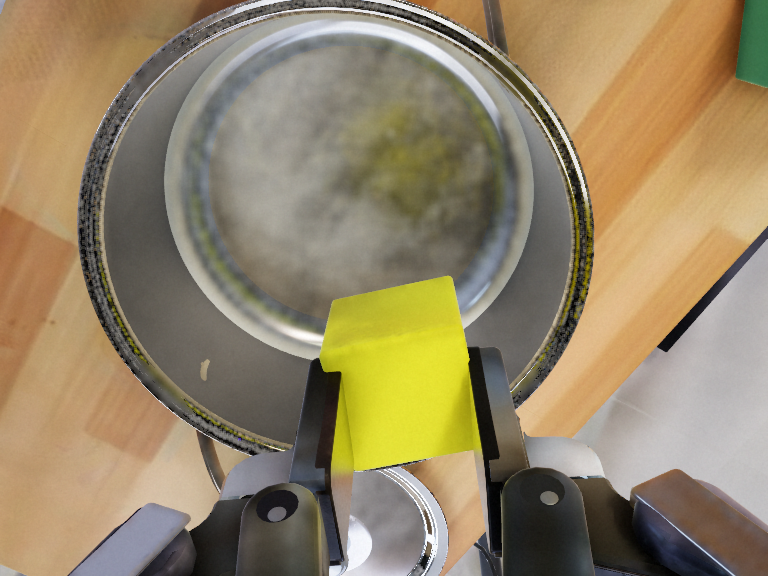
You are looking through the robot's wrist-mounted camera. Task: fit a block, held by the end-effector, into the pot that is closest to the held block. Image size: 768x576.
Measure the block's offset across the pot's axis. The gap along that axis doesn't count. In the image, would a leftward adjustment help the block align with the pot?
Yes
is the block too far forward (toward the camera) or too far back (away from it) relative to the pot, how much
too far back, 12.6 mm
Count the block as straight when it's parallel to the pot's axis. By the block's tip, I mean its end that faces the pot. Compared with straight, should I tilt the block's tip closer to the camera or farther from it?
Closer to the camera.
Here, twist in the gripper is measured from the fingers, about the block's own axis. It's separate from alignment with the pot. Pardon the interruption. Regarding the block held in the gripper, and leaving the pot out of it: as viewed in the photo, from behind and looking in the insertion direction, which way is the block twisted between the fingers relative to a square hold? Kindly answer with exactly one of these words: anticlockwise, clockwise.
anticlockwise
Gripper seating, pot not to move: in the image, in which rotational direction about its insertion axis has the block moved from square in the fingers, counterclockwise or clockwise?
Counterclockwise
